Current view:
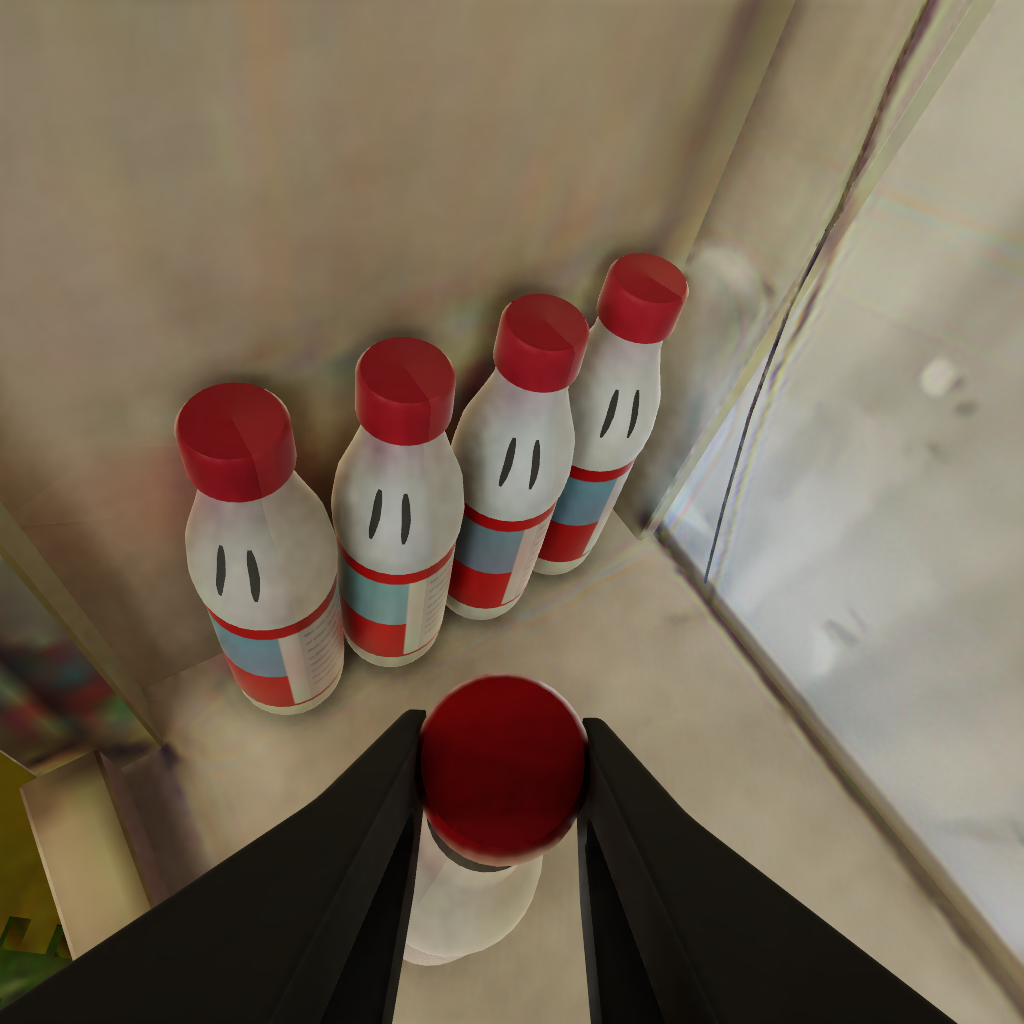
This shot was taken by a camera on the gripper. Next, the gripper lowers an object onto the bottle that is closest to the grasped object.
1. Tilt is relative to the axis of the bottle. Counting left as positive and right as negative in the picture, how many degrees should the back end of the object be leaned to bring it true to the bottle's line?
-8°
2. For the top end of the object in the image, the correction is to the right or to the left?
right
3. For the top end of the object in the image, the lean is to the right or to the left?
left
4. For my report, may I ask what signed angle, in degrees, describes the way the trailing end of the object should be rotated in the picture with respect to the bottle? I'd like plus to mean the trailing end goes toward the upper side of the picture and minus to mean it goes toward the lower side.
+5°
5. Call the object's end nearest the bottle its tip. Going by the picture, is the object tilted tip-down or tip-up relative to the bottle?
tip-up
